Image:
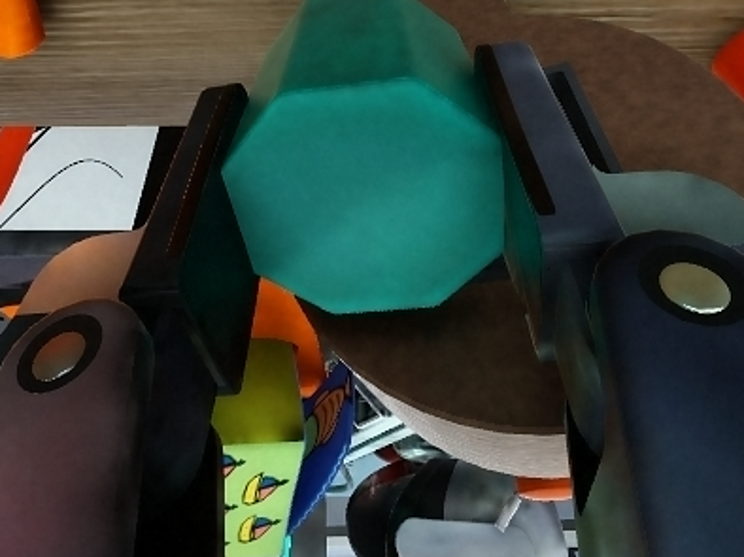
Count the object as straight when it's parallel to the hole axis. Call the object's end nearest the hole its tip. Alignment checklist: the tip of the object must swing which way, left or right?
right
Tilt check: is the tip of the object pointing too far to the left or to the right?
left
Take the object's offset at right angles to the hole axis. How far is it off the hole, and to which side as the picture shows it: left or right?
24 mm to the left
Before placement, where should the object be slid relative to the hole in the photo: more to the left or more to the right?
It should be slid more to the right.
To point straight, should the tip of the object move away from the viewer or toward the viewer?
away
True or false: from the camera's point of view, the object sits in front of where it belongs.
True
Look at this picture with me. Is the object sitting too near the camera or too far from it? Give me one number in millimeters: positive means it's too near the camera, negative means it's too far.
+14 mm
